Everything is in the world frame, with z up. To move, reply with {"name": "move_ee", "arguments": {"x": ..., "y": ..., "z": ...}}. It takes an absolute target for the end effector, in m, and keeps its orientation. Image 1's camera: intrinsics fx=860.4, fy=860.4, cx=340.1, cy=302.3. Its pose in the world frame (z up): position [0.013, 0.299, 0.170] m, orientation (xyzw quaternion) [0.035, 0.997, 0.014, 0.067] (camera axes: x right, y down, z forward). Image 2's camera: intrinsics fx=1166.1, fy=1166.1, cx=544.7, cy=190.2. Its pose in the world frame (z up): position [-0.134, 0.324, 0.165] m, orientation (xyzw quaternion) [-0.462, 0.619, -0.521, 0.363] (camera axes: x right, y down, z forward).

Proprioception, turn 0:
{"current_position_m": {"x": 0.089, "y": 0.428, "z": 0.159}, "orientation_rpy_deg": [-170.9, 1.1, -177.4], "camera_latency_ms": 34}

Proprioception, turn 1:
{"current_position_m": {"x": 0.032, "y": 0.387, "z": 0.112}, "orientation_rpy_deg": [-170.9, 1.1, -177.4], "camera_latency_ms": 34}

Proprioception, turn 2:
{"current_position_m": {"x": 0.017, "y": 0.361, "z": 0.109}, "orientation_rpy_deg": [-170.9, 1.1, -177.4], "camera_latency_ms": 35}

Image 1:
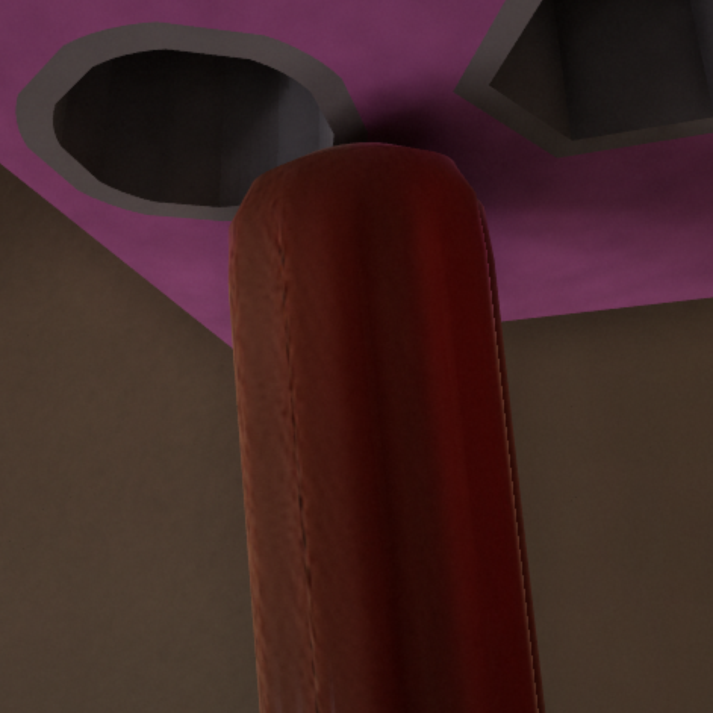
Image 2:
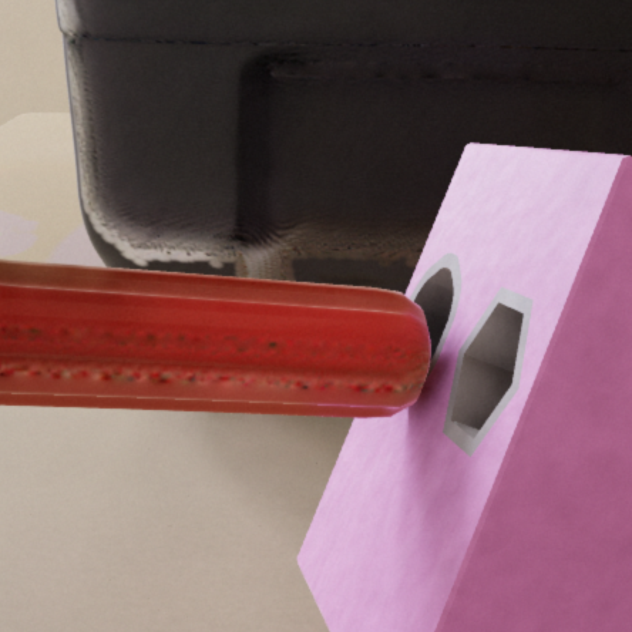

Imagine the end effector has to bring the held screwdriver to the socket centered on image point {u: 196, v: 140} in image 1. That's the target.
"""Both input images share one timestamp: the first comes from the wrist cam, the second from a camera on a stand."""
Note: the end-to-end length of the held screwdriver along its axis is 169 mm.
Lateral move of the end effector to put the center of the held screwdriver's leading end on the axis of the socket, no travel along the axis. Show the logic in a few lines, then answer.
Now at {"x": 0.017, "y": 0.361, "z": 0.109}
Move by {"x": 0.011, "y": -0.001, "z": 0.001}
x: 0.017 + 0.011 = 0.028
y: 0.361 - 0.001 = 0.360
z: 0.109 + 0.001 = 0.110
So: {"name": "move_ee", "arguments": {"x": 0.028, "y": 0.360, "z": 0.110}}
